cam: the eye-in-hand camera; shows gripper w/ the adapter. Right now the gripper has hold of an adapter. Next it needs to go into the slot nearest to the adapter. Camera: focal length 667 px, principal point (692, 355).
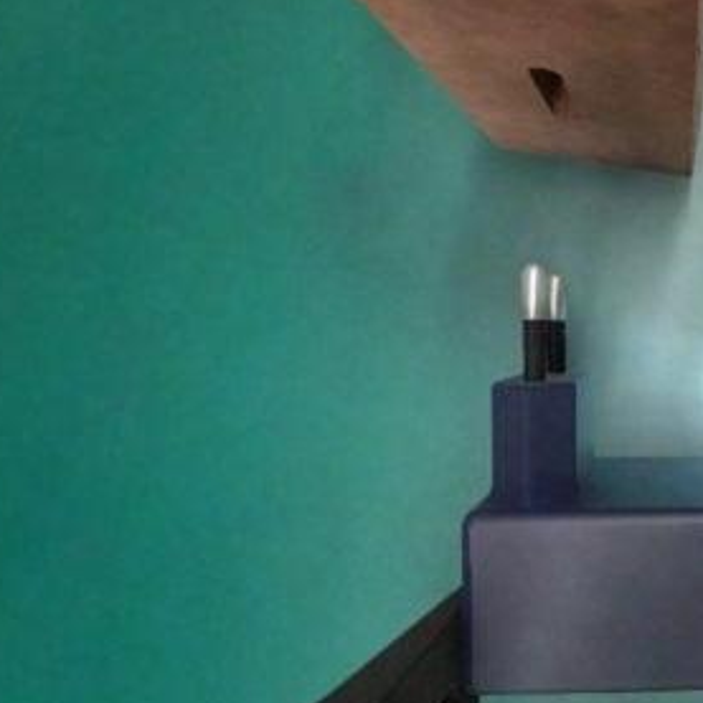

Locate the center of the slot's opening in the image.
(556, 96)
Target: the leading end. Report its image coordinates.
(545, 268)
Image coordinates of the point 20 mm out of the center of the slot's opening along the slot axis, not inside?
(539, 209)
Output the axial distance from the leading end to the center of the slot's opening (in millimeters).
30
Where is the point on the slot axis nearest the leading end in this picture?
(531, 267)
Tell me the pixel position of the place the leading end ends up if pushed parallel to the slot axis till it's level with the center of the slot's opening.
(570, 95)
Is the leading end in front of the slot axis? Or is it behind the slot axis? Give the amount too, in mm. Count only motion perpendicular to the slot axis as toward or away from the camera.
2 mm in front
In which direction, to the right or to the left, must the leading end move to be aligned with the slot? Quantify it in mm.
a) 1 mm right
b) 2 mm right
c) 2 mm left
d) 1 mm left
c
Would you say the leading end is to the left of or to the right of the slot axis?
Right
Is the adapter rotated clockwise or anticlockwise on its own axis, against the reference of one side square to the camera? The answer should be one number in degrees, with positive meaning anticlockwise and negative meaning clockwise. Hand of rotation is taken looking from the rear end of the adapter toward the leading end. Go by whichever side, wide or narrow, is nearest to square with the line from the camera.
11
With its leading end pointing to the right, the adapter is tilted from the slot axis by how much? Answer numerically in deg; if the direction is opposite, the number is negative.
-9
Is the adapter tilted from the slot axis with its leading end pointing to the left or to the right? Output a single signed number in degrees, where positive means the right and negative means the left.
-9
